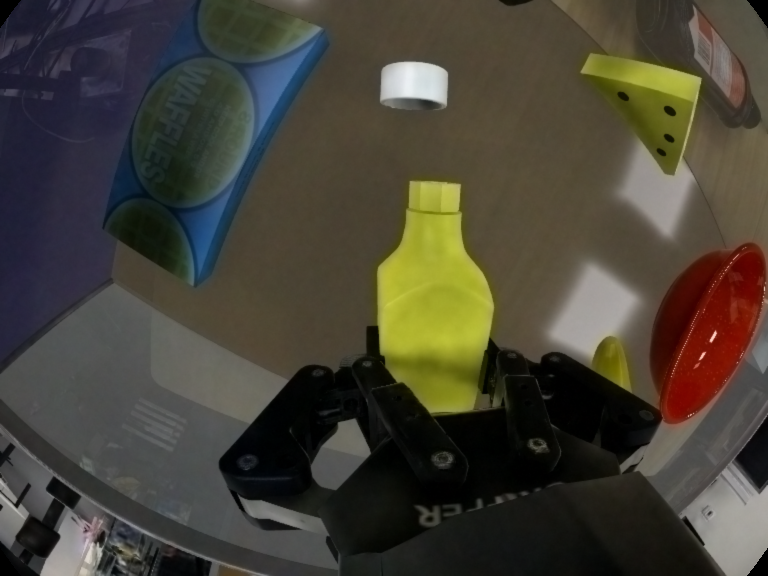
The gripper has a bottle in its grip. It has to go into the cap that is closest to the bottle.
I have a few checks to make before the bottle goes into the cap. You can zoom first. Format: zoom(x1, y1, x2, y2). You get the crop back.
zoom(220, 0, 600, 380)
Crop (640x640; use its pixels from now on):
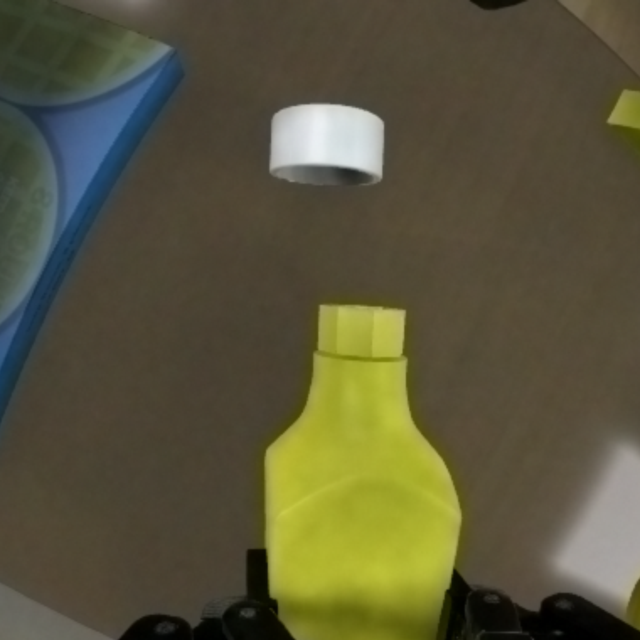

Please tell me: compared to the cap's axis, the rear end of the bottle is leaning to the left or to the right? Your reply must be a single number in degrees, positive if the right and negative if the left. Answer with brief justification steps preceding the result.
Leading end at x=363, y=306
50 mm back along its center line: x=352, y=493
If it were straight, that would be at x=349, y=493
The difference has a component of 2.8 px to the right
At about 3.66 px/mm, that's 2.8 / 3.66 = 0.8 mm
Its rear end leans asin(0.8 / 50) = 1° that way, so its leading end points to the left
Answer: 1

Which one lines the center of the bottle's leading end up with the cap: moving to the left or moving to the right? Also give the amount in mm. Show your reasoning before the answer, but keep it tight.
Leading end at x=363, y=306, cap at x=325, y=175
Gap along the axis ≈ 32.0 mm
Pushed straight in, it lands at x=369, y=180
Its miss has a component of 43.4 px to the right
Scale that way ≈ 4.17 px/mm
Offset = 43.4 / 4.17 = 10.4 mm
Answer: 10.4 mm left

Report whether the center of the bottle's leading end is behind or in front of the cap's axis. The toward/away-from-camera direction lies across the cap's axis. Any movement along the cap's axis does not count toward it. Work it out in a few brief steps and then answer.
Leading end at x=363, y=306, cap at x=325, y=175
Gap along the axis ≈ 32.0 mm
Pushed straight in, it lands at x=369, y=180
Its miss has a component of 2.8 px away from the viewer
Scale that way ≈ 0.75 px/mm
Offset = 2.8 / 0.75 = 3.7 mm
Answer: Behind

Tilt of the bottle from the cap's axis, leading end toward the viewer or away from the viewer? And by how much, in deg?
0°
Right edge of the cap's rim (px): x=375, y=178
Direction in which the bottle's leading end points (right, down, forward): [0.02, -0.93, -0.37]
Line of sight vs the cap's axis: 79°
